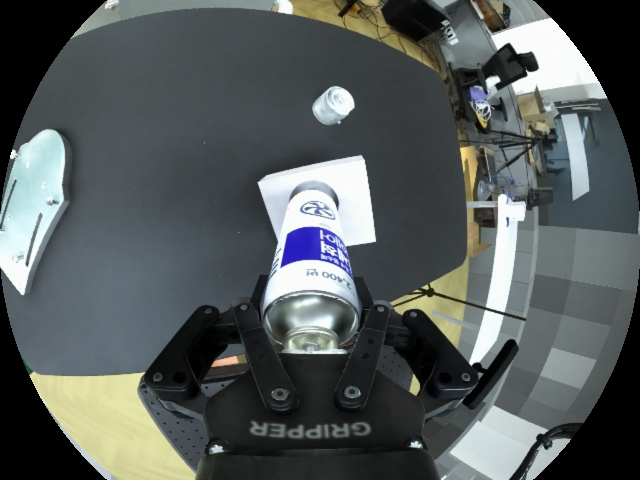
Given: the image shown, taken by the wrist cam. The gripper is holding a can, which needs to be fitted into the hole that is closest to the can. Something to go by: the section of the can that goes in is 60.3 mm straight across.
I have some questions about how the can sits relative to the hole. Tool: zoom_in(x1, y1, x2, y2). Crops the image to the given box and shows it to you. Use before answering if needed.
zoom_in(190, 160, 460, 430)
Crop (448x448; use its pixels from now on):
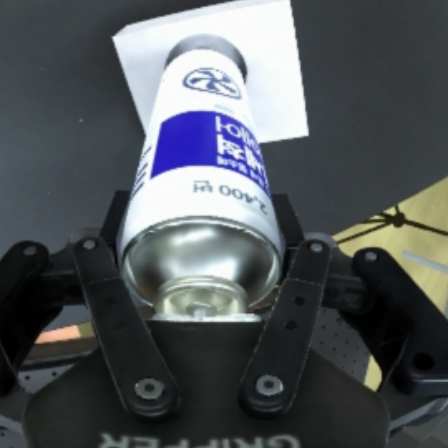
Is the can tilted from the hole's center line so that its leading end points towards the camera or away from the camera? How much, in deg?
2 deg away
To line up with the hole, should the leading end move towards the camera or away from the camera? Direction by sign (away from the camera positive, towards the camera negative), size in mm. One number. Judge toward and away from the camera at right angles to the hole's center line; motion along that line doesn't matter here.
-8.5
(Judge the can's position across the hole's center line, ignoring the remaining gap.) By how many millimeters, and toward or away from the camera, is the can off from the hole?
8.5 mm away from the camera.
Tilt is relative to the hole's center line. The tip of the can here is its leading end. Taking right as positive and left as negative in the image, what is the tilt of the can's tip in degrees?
-6°
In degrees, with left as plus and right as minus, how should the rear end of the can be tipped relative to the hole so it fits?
+6°
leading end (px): (202, 86)
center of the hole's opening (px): (205, 73)
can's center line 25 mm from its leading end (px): (202, 101)
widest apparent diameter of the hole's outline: 83 px
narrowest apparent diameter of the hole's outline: 76 px
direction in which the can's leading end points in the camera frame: [-0.03, -0.51, 0.86]
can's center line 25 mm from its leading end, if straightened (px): (198, 101)
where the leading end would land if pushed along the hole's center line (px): (203, 84)
